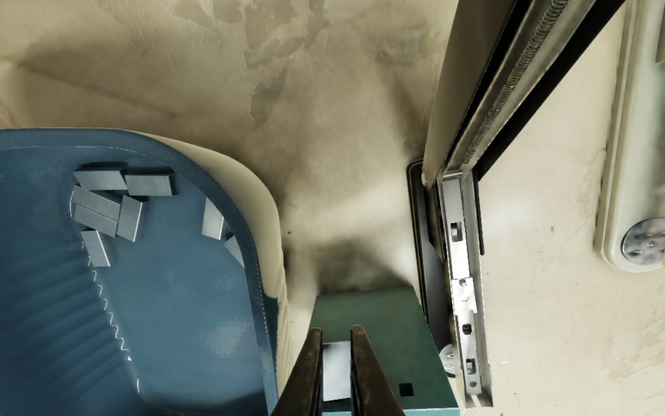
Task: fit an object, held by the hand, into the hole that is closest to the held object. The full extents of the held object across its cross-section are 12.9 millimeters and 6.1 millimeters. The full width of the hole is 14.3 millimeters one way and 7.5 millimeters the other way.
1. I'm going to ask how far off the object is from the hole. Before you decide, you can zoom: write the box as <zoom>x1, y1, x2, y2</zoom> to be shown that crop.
<zoom>280, 296, 400, 416</zoom>
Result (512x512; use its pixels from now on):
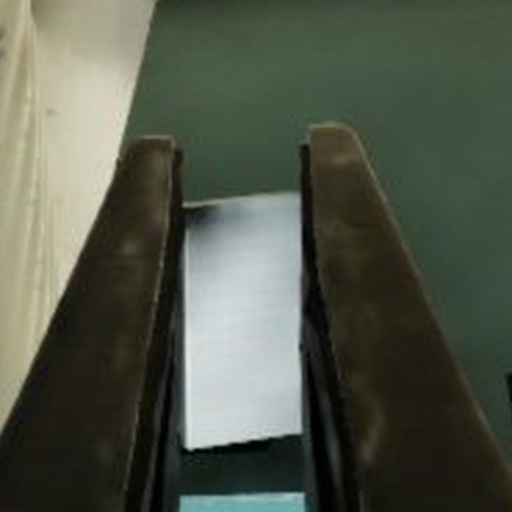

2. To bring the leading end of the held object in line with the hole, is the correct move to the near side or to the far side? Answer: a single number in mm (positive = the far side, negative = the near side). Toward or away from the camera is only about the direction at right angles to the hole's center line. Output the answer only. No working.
3.5

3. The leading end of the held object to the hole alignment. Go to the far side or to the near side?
far side

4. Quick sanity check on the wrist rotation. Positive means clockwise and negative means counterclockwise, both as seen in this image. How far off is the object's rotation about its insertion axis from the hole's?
-14°

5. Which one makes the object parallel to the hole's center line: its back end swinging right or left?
left

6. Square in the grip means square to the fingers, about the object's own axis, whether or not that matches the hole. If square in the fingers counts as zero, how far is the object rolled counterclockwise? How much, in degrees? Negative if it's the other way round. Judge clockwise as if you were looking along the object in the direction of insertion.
9

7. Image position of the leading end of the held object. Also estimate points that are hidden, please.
[245, 408]

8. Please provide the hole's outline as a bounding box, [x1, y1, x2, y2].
[124, 374, 275, 457]

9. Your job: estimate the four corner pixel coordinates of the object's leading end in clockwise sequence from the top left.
[175, 388], [305, 370], [319, 429], [182, 450]

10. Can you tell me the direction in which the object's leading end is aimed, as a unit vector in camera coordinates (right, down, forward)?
[0.01, 0.97, 0.24]

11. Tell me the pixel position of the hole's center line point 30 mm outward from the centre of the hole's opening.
[139, 169]

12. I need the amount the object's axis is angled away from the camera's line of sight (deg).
40 deg

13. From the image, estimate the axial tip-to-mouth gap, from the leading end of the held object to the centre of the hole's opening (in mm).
3.1 mm

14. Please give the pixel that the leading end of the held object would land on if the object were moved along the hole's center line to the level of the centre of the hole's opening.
[251, 433]

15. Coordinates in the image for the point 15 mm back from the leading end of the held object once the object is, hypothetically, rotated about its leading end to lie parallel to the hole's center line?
[217, 286]

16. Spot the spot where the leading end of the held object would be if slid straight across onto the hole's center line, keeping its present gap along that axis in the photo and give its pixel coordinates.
[195, 391]
